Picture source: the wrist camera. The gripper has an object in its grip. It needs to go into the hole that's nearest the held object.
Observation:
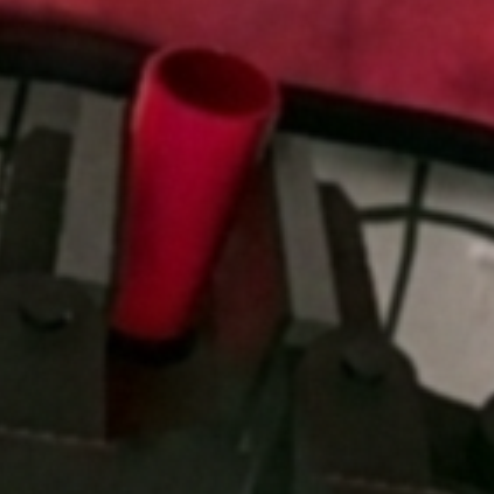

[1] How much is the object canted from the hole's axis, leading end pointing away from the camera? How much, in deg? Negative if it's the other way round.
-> 7

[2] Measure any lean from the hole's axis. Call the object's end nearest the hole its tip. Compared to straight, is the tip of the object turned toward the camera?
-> No

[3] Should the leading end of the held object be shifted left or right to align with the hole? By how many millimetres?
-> 0 mm
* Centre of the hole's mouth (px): (138, 326)
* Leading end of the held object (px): (143, 307)
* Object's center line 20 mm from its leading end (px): (180, 192)
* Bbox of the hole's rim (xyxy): [78, 290, 198, 366]
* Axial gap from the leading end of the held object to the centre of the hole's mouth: 3 mm
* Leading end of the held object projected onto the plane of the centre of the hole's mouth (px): (137, 325)
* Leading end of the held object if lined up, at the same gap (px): (144, 308)
